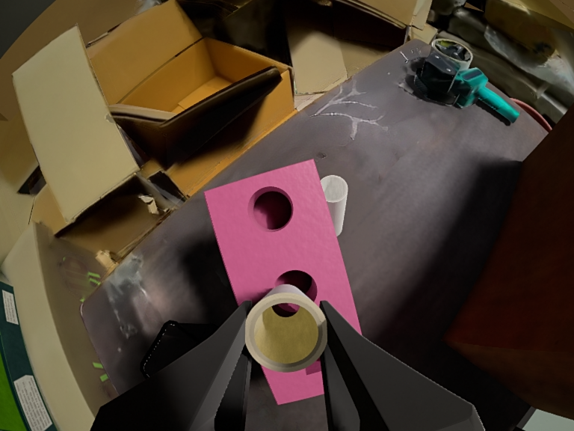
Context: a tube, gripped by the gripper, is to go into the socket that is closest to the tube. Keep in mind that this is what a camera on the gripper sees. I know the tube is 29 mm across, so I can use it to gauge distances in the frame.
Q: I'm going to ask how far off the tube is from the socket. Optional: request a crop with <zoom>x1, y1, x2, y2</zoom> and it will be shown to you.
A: <zoom>180, 230, 380, 430</zoom>
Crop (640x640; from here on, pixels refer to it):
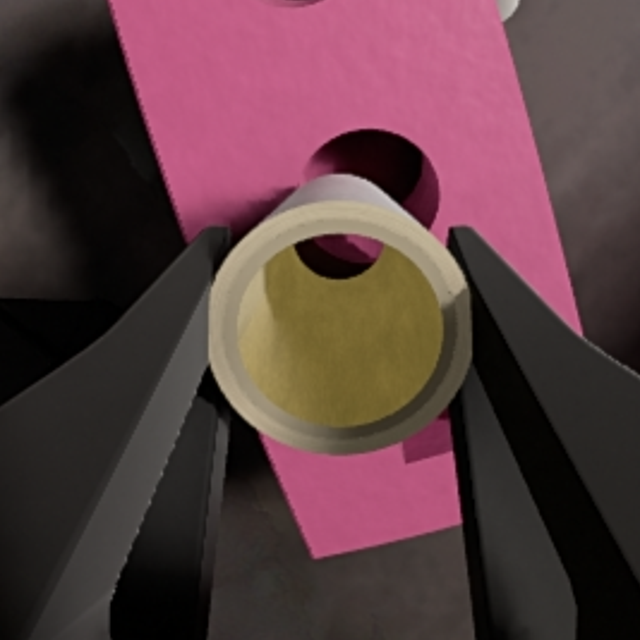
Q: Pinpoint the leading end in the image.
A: [338, 234]
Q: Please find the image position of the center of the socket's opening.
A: [368, 197]
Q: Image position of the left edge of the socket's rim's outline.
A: [297, 203]
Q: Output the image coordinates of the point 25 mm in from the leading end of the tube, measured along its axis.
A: [338, 246]
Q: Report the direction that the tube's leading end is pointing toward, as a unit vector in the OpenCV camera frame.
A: [-0.01, 0.23, 0.97]
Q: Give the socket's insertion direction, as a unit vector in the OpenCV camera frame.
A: [-0.01, 0.00, 1.00]
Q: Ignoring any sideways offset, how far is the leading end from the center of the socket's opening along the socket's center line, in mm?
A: 4.0 mm
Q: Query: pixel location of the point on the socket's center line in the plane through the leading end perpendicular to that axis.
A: [369, 202]
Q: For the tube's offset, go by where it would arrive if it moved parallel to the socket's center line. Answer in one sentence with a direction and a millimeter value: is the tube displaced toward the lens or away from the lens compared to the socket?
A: It is displaced 7.4 mm away from the lens.
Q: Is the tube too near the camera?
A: No
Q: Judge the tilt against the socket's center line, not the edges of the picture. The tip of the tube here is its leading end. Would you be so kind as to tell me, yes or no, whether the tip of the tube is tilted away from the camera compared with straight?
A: Yes
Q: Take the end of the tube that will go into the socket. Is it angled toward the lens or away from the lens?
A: Away from the lens
